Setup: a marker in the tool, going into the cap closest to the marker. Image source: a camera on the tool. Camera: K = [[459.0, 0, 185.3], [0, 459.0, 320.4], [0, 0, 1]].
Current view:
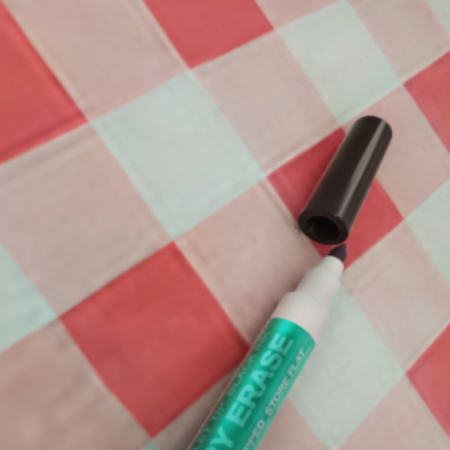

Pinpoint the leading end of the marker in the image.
[344, 244]
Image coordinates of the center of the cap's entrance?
[322, 228]
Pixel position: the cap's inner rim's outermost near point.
[326, 218]
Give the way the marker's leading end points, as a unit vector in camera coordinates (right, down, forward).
[0.54, -0.76, 0.35]
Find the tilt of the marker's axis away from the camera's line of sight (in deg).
52 deg
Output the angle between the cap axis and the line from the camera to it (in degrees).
53 deg
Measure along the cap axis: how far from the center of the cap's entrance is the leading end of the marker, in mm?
0.9 mm
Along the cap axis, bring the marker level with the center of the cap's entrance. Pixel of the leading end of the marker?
[345, 242]
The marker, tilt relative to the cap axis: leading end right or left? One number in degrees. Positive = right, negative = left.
4
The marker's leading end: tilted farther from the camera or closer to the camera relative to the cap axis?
farther
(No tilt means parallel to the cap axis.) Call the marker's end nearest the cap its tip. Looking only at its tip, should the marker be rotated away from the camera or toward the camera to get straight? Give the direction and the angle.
Toward the camera, 2°
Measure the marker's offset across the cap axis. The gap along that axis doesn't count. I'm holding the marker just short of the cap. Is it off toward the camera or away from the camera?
It's off away from the camera.
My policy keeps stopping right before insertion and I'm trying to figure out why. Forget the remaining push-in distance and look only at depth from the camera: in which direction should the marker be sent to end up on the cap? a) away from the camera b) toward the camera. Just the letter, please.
b
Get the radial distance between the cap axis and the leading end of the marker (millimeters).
8.5 mm
